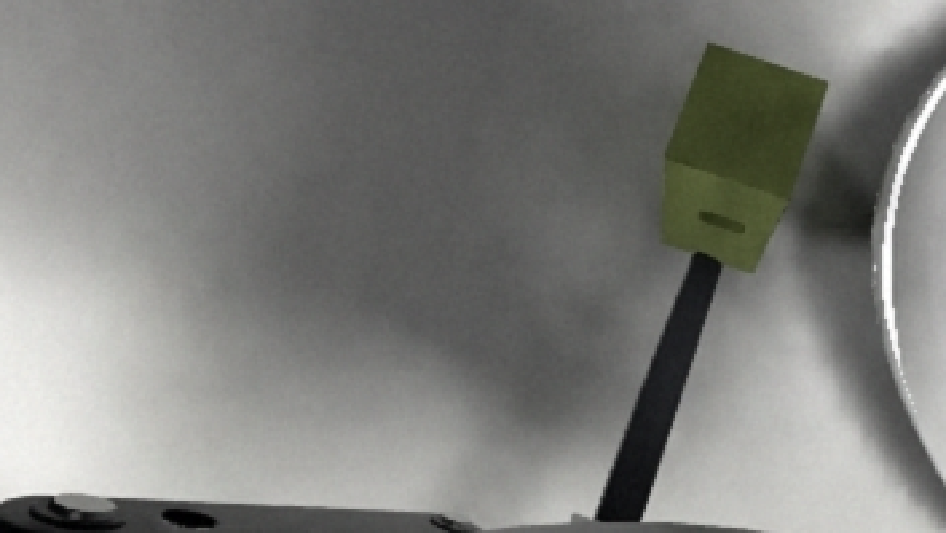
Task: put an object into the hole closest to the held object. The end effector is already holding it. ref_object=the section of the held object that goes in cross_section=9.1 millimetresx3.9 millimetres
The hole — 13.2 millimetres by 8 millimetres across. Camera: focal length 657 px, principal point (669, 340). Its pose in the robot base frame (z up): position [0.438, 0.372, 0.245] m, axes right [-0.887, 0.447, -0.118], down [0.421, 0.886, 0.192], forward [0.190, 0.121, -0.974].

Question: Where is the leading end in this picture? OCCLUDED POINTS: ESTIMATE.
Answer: (709, 256)

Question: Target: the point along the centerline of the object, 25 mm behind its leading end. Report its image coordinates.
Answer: (680, 338)

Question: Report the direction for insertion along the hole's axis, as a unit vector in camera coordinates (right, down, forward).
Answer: [0.33, -0.92, 0.21]

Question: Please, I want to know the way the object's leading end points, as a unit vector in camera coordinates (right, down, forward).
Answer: [0.32, -0.90, 0.30]

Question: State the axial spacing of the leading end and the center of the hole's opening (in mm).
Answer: 11

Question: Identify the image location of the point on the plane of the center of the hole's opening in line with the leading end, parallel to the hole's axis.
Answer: (721, 222)

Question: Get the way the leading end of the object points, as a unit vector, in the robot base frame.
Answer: [-0.60, -0.61, -0.51]

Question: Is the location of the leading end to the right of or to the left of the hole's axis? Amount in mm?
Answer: 0 mm

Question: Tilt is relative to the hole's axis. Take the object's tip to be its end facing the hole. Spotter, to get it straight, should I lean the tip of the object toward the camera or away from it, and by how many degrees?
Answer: Toward the camera, 5°

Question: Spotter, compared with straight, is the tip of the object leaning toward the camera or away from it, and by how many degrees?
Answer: Away from the camera, 5°

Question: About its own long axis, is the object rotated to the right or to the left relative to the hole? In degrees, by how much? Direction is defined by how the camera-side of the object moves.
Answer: Hard to tell from this view: probably between 6° right and 44° right. A closer look or another angle would help.

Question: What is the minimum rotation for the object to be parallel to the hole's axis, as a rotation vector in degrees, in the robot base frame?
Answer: [-4, 4, 0]

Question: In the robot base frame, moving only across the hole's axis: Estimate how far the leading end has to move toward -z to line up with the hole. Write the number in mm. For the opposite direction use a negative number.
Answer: 0
